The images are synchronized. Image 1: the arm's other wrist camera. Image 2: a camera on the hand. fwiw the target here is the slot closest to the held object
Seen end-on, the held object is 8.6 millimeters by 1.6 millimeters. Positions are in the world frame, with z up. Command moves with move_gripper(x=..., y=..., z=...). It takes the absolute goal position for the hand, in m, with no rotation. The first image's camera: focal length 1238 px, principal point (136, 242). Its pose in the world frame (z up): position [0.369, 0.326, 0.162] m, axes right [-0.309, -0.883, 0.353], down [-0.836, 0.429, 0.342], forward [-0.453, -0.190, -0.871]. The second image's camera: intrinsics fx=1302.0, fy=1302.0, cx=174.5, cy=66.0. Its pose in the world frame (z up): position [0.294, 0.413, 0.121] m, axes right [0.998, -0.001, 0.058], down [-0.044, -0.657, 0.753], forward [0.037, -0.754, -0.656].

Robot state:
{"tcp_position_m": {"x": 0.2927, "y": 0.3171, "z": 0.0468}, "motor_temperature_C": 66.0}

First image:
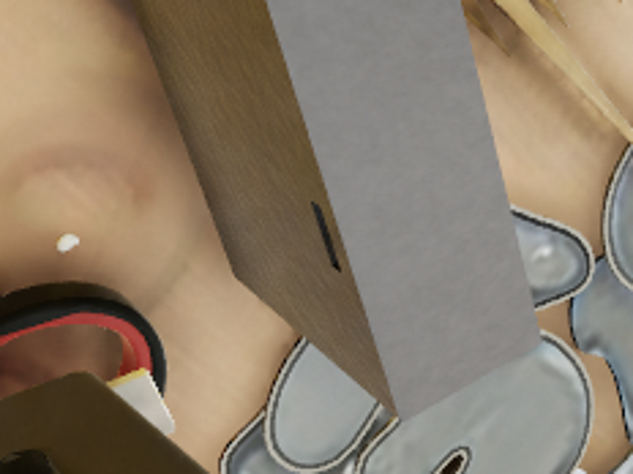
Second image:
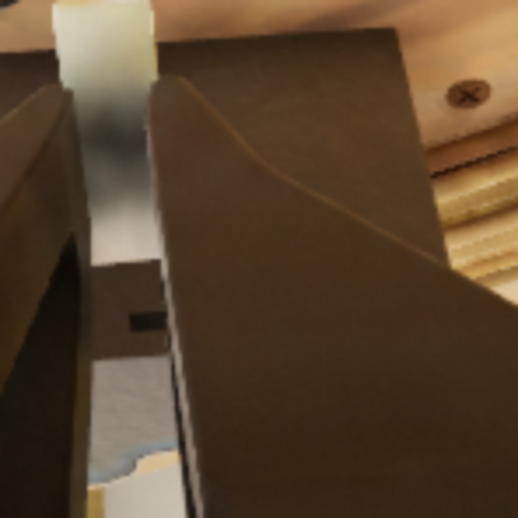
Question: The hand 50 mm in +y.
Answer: move_gripper(x=0.2927, y=0.3671, z=0.0468)
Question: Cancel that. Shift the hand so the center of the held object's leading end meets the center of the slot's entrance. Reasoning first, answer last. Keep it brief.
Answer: Now at {"x": 0.2927, "y": 0.3171, "z": 0.0468}
Move by {"x": 0.0040, "y": -0.0266, "z": -0.0083}
x: 0.2927 + 0.0040 = 0.2967
y: 0.3171 - 0.0266 = 0.2905
z: 0.0468 - 0.0083 = 0.0385
So: move_gripper(x=0.2967, y=0.2905, z=0.0385)
